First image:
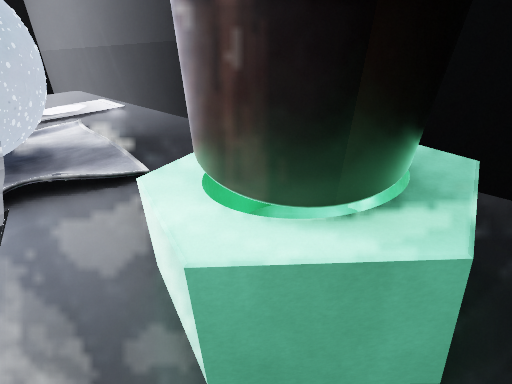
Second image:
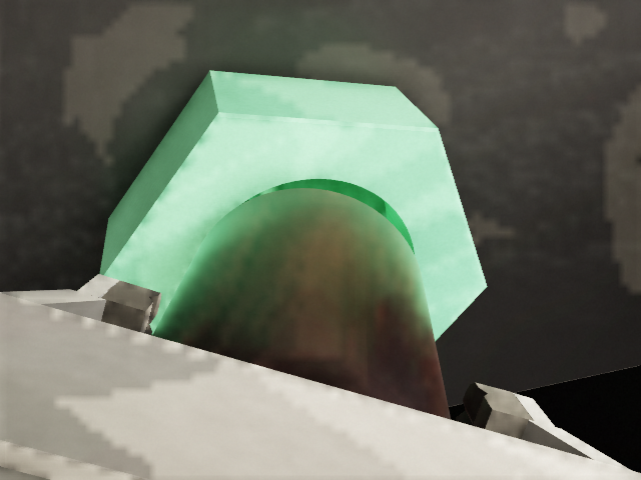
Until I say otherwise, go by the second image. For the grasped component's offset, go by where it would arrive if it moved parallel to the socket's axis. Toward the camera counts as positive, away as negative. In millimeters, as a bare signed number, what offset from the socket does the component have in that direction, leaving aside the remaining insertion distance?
4.7
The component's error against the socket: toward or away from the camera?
Toward
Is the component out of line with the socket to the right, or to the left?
left
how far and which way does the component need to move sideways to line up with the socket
2.5 mm right
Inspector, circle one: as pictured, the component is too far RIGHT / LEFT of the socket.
Left
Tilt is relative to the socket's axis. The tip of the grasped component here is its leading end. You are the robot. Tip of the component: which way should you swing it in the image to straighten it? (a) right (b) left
b
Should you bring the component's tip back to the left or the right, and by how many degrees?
The left, 12°
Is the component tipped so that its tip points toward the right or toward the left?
Its tip points toward the right.
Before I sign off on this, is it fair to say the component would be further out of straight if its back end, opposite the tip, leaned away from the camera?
No
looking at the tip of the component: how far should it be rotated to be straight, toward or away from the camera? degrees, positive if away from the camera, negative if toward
-10°
